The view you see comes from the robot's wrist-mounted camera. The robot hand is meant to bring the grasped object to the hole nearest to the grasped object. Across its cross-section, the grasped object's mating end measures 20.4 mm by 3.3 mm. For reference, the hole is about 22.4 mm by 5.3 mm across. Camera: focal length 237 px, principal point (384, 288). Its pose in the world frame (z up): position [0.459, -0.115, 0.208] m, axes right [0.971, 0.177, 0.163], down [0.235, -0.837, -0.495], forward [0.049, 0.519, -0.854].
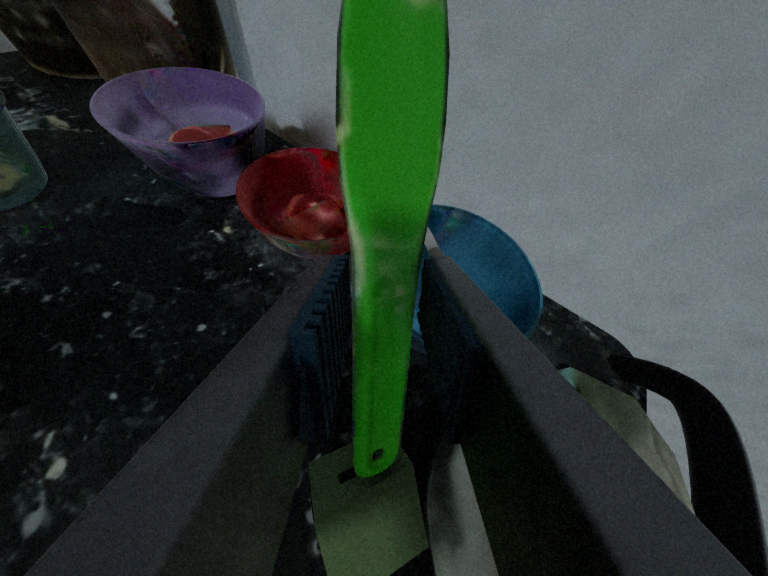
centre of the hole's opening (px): (363, 466)
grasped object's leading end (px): (376, 470)
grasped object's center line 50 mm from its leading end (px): (382, 369)
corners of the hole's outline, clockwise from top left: (337, 474), (384, 450), (389, 458), (339, 484)
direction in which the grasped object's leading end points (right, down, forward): [-0.05, 0.94, 0.33]
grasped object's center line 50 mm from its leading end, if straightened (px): (352, 356)
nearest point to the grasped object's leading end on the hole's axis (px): (362, 460)
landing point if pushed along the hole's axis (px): (378, 476)

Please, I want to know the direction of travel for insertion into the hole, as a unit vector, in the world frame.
[0.41, -0.71, -0.57]

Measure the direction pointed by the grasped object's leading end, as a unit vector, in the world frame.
[0.19, -0.62, -0.76]

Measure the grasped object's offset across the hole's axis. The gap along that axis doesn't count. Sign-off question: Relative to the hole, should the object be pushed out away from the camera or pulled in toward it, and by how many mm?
Out away from the camera, 7.2 mm

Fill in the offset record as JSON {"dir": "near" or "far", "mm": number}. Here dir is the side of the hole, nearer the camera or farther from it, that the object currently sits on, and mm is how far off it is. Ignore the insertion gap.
{"dir": "near", "mm": 7.2}

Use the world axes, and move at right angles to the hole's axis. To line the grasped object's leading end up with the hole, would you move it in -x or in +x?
-x

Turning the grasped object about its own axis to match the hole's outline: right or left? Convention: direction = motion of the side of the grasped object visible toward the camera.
left

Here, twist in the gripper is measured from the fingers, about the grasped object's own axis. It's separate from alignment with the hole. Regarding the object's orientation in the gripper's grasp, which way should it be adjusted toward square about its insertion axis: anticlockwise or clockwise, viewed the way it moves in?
Clockwise

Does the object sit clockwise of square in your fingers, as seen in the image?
No

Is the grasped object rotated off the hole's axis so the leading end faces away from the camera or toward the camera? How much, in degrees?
away, 14.4 deg
